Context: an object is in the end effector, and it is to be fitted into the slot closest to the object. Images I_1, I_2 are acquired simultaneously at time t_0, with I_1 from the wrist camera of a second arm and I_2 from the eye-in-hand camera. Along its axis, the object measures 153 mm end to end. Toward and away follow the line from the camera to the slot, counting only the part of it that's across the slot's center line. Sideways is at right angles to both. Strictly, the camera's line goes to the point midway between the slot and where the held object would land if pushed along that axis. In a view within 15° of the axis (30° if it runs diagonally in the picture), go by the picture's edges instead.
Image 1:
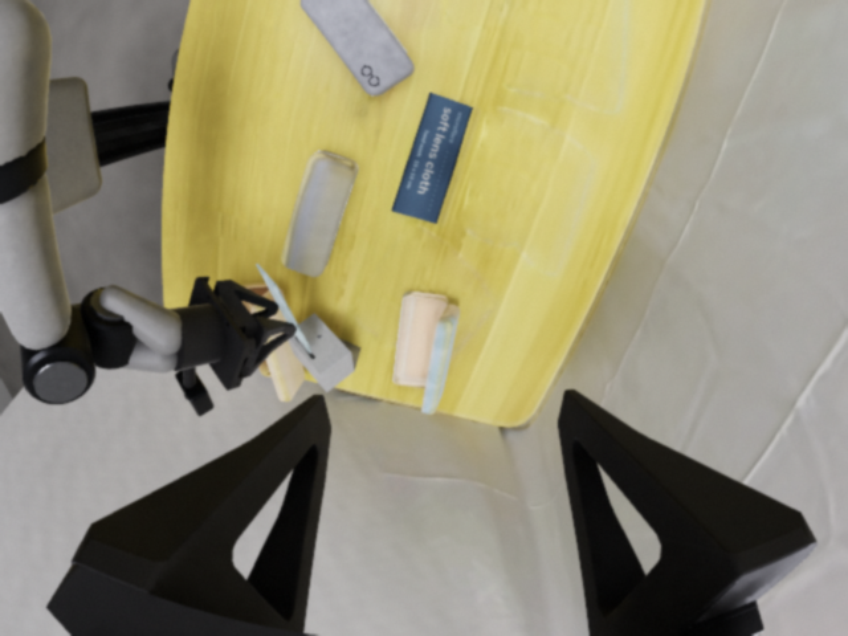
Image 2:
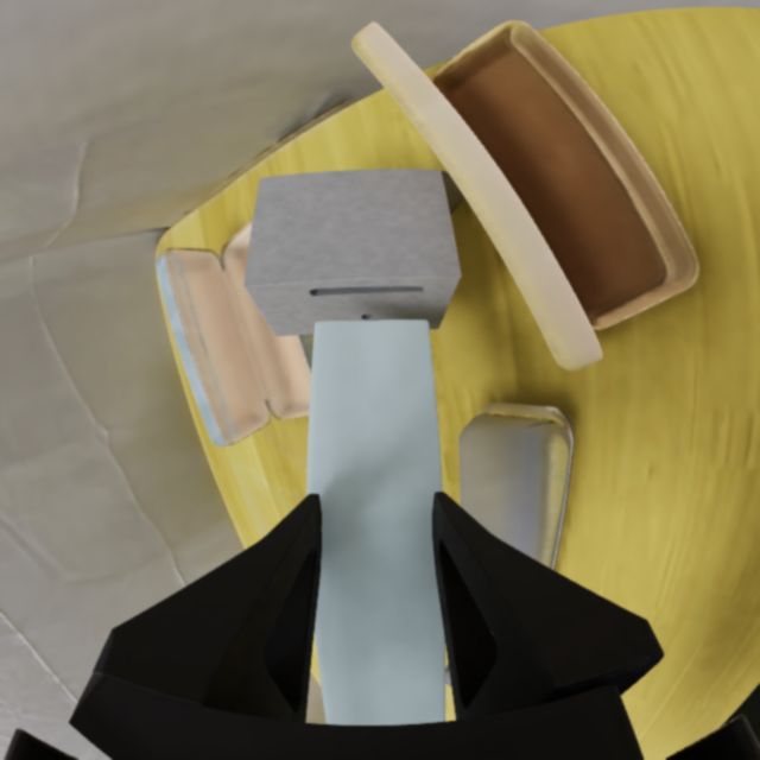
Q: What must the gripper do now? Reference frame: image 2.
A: Swing the object's back end 5° further from the camera, pivoting on its leading end. Move the object 2 mm to the left. Then push it straight in.
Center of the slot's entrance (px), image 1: (304, 347)
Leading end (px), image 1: (302, 341)
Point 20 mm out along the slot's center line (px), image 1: (301, 339)
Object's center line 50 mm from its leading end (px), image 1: (291, 323)
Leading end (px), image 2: (372, 321)
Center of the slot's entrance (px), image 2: (367, 289)
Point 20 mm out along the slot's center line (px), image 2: (369, 338)
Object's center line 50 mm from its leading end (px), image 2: (376, 459)
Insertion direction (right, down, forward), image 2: [-0.05, -0.97, 0.26]
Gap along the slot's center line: 13 mm
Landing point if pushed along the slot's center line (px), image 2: (370, 289)
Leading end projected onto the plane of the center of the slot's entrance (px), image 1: (303, 346)
